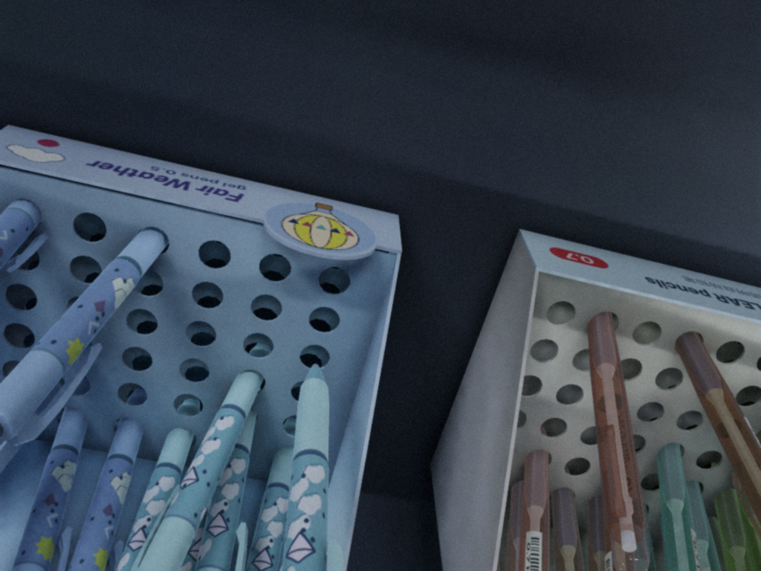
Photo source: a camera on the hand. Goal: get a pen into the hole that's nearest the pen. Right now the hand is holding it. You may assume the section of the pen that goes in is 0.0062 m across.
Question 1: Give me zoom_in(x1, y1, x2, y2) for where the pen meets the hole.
zoom_in(240, 270, 400, 430)
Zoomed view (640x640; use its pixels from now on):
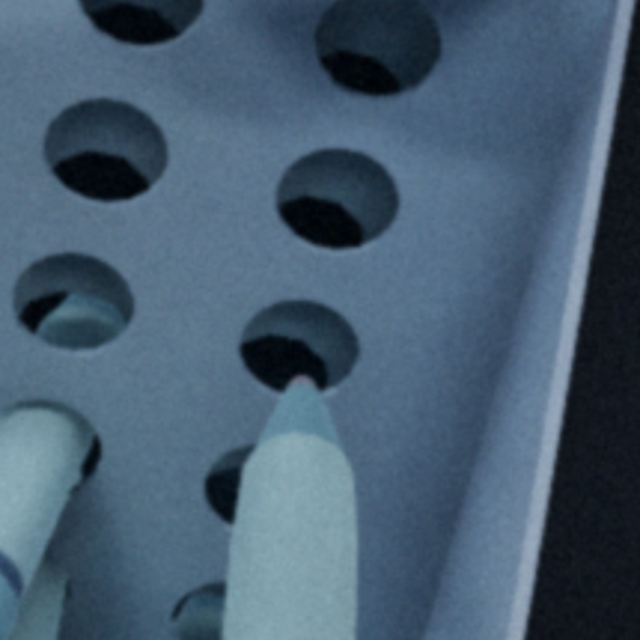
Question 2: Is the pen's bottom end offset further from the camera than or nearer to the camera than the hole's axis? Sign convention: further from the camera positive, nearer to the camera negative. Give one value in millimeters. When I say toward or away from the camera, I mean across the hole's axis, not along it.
+3.9
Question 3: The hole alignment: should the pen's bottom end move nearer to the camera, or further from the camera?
nearer
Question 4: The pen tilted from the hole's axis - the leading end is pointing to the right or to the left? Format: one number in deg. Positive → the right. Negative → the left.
0
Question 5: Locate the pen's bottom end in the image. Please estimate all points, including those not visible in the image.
[302, 385]
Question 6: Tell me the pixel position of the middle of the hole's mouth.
[337, 201]
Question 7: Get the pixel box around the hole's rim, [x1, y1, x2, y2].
[275, 148, 399, 254]
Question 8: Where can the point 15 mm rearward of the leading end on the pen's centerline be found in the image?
[297, 488]
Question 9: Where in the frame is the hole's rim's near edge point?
[340, 147]
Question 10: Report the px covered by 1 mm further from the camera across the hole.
9.2
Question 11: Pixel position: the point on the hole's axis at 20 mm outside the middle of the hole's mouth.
[331, 316]
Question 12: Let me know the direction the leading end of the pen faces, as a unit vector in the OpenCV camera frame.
[-0.04, -0.48, 0.88]
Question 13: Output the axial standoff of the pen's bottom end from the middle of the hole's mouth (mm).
25.4 mm
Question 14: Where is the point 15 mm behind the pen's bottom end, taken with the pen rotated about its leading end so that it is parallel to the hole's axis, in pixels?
[296, 486]
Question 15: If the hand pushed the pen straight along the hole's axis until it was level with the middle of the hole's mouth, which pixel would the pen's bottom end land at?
[312, 236]
